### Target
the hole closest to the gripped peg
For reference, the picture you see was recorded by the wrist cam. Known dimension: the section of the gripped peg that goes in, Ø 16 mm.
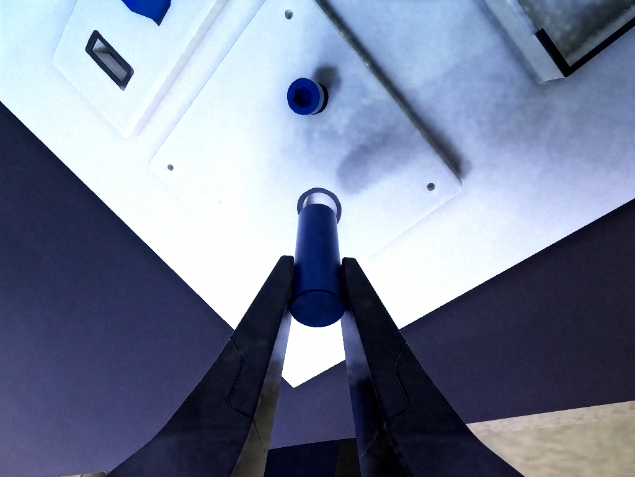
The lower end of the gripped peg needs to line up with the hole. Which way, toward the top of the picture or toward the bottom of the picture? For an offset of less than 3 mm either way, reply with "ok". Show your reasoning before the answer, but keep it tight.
Leading end at x=317, y=219, hole at x=319, y=210
Gap along the axis ≈ 20.9 mm
Pushed straight in, it lands at x=327, y=205
Its miss has a component of 4.9 px toward the top of the picture
Scale that way ≈ 2.01 px/mm
Offset = 4.9 / 2.01 = 2.4 mm
Answer: ok
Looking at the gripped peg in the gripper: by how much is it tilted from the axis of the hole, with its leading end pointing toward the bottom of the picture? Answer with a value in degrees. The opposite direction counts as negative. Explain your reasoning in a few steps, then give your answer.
Leading end at x=317, y=219
30 mm back along its center line: x=316, y=266
If it were straight, that would be at x=297, y=248
The difference has a component of 17.3 px toward the bottom of the picture
At about 2.7 px/mm, that's 17.3 / 2.7 = 6.4 mm
Its rear end leans asin(6.4 / 30) = 12° that way, so its leading end points toward the top of the picture
Answer: -12
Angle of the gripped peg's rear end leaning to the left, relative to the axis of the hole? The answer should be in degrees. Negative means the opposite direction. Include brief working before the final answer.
Leading end at x=317, y=219
30 mm back along its center line: x=316, y=266
If it were straight, that would be at x=297, y=248
The difference has a component of 18.5 px to the right
At about 2.91 px/mm, that's 18.5 / 2.91 = 6.4 mm
Its rear end leans asin(6.4 / 30) = 12° that way, so its leading end points to the left
Answer: -12
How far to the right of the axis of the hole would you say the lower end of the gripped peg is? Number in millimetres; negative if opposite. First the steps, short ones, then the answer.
Leading end at x=317, y=219, hole at x=319, y=210
Gap along the axis ≈ 20.9 mm
Pushed straight in, it lands at x=327, y=205
Its miss has a component of 7.7 px to the right
Scale that way ≈ 2.05 px/mm
Offset = 7.7 / 2.05 = 3.8 mm
Answer: 3.8
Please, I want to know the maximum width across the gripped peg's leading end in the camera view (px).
38 px
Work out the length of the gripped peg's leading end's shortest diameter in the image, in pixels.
33 px
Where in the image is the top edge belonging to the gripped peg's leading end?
x=317, y=202
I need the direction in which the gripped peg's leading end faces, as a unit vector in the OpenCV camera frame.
[0.01, -0.57, 0.82]
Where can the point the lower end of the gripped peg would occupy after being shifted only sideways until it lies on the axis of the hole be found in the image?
x=308, y=224
